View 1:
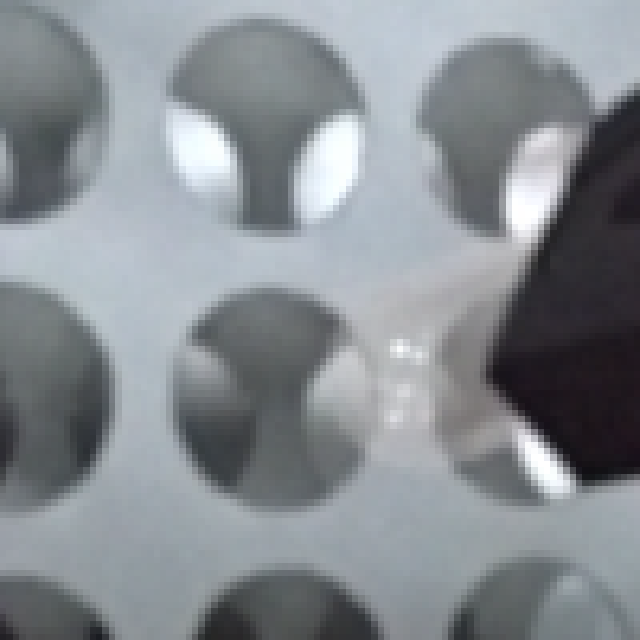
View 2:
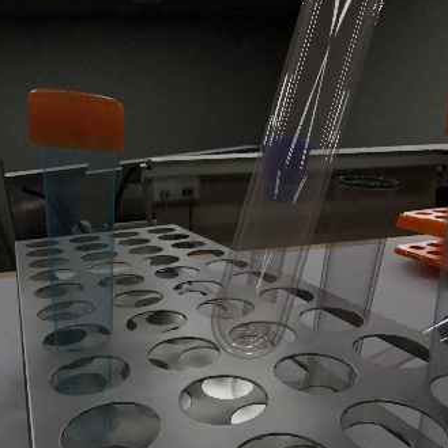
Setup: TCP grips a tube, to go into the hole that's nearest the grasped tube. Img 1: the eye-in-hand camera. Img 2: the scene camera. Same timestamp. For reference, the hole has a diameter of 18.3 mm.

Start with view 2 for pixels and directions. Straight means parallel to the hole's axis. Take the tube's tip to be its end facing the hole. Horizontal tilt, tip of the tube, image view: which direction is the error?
Left
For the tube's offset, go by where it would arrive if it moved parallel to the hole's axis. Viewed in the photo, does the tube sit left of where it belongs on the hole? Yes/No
No
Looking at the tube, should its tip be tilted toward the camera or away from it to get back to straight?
away
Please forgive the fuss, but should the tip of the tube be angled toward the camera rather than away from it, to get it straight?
No
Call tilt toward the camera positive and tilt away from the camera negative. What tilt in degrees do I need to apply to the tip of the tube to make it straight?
-24°
